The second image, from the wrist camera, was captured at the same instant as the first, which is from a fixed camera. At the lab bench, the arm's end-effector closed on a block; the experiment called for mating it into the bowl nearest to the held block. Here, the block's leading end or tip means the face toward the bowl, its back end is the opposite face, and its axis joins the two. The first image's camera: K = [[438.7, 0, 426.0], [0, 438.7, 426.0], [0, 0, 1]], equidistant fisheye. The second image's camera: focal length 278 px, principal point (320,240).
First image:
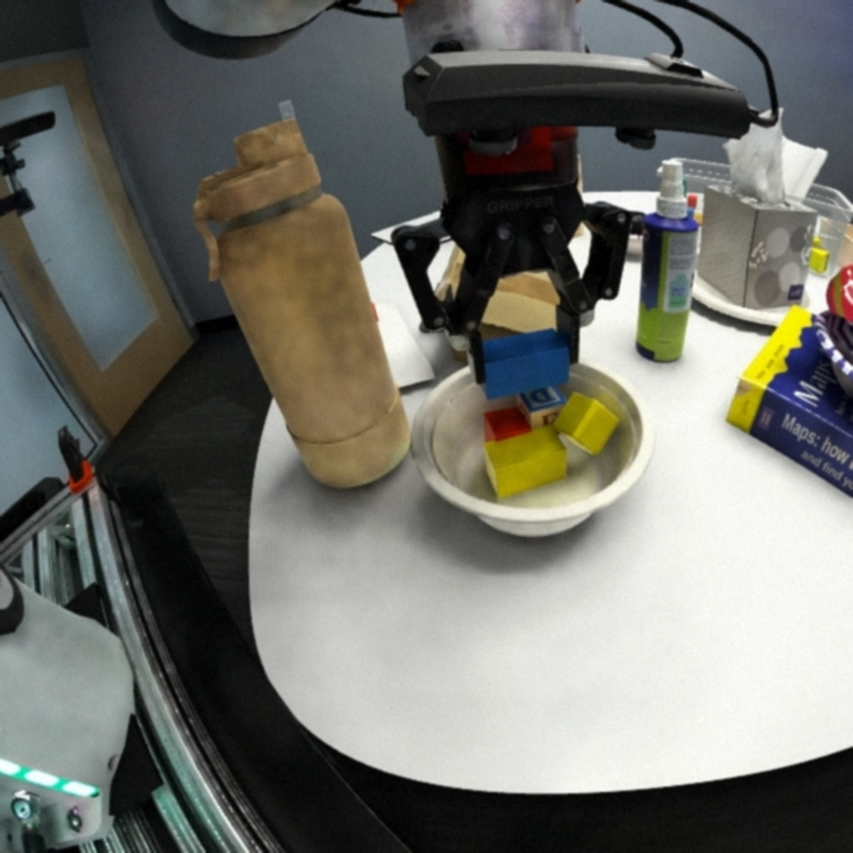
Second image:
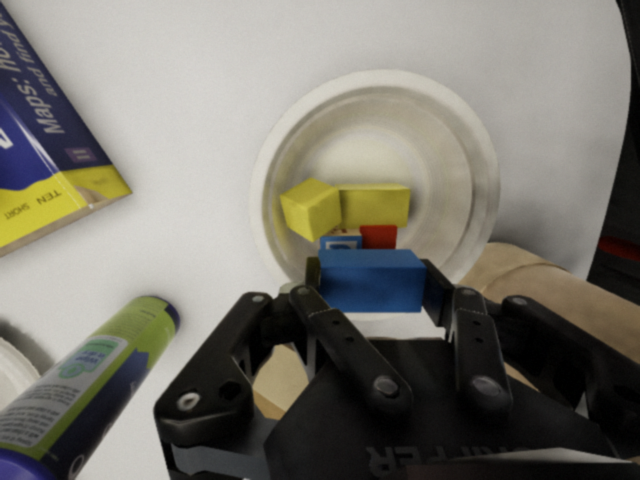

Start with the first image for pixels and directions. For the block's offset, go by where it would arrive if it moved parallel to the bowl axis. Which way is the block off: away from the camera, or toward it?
away
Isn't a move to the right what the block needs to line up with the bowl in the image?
Yes
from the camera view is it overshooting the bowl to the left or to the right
to the left
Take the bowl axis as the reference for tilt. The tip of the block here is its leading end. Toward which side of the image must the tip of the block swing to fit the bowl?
Right
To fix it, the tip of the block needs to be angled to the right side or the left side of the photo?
It needs to be angled to the right side.
